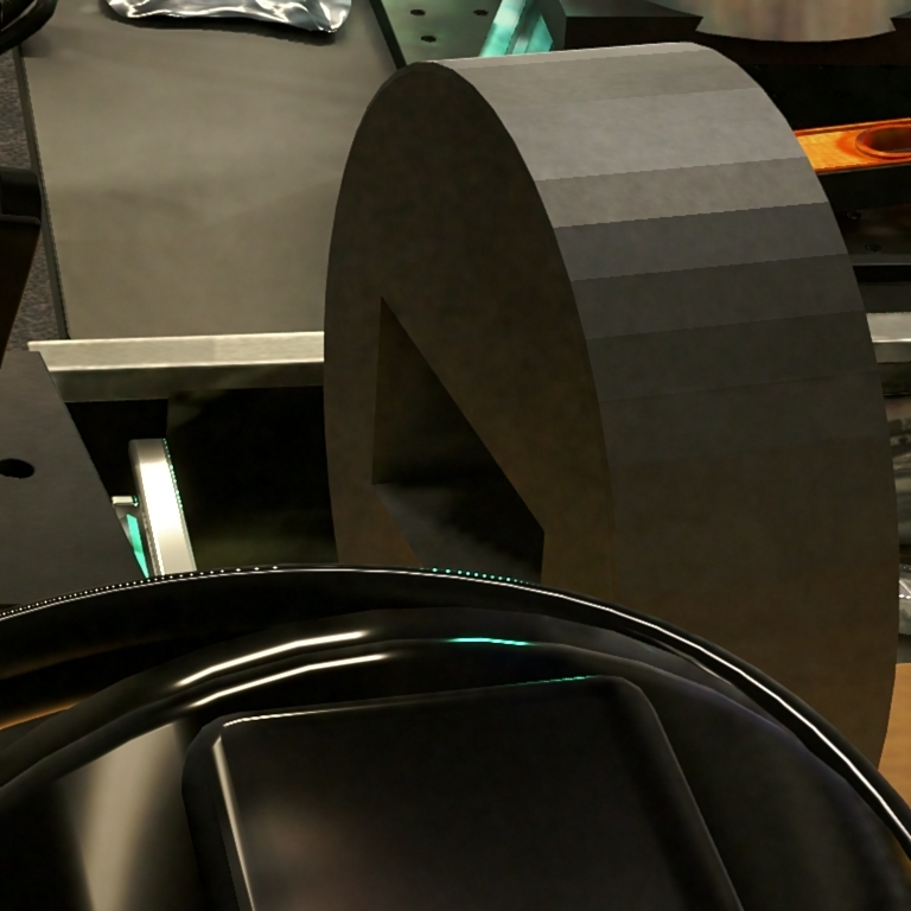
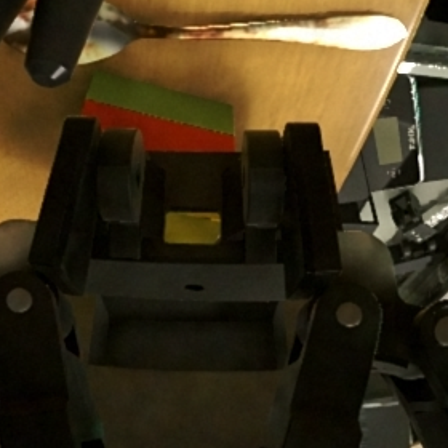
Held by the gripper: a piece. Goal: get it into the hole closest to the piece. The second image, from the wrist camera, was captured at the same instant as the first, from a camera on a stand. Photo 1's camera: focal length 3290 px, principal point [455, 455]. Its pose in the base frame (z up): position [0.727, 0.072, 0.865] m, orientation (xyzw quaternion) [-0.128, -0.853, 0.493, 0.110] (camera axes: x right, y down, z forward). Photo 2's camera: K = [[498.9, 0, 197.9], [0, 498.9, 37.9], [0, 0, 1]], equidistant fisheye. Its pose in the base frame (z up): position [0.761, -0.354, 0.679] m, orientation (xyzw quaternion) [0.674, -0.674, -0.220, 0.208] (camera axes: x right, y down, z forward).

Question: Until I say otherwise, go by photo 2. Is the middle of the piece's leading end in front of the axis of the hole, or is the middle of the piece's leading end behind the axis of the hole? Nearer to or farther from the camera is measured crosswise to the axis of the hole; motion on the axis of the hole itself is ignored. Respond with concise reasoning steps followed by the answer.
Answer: Photo 2: leading end at [195, 251], hole at [188, 331]
Photo 1: leading end at [85, 564], hole at [451, 504]
Let g be the gap along the axis, d the offset away from photo 2's camera, and s the offset to the right in photo 2
s ≈ 3.5 mm
In photo 2 it looks 25.2 mm out along the axis: 0.36 g + 0.93 d - 0.02 s = 25.2
In photo 1 it looks 56.9 mm out along the axis: 0.95 g + 0.15 d + 0.27 s = 56.9
Solving: g = 58.2 mm, d = 4.7 mm
Answer: Behind

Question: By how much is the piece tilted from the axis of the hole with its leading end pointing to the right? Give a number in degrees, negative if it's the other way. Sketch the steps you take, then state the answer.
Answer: Leading end at [195, 251]
50 mm back along its center line: [190, 163]
If it were straight, that would be at [193, 144]
The difference has a component of 4.0 px to the left
At about 4.31 px/mm, that's 4.0 / 4.31 = 0.9 mm
Its tail end leans asin(0.9 / 50) = 1° that way, so its leading end points to the right
Answer: 1

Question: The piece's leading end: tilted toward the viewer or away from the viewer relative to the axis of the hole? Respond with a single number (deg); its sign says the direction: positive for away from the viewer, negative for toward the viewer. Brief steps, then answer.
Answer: If it were straight, the piece would be seen about 30° from end-on
It's seen about 24° from end-on
Its tail end leans 30 - 24 = 6° toward the viewer, so its leading end points away from the viewer
Answer: 6

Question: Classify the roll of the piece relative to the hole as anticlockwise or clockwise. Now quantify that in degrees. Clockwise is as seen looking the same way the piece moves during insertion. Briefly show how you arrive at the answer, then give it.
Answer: Across its leading end, its midline runs from [74, 245] to [318, 248]
Matched to the hole, that would run from [74, 246] to [317, 247]
So it's rolled about 0°
Answer: 0 degrees
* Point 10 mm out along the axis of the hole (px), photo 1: [391, 511]
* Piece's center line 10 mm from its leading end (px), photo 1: [22, 566]
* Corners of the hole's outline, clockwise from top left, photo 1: [381, 295], [545, 528], [528, 732], [370, 484]
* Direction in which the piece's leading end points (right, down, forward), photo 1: [0.93, -0.01, 0.38]
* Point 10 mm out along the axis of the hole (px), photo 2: [188, 322]
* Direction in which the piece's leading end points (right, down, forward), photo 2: [0.02, 0.75, 0.67]
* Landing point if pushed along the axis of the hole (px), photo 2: [197, 320]
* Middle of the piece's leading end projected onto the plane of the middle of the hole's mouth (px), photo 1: [443, 520]

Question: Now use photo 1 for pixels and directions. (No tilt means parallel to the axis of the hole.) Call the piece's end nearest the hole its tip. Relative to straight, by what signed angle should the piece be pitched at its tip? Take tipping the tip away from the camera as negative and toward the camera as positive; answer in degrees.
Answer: +4°

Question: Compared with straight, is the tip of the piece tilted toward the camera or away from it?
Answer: The tip is tilted 4° away from the camera.
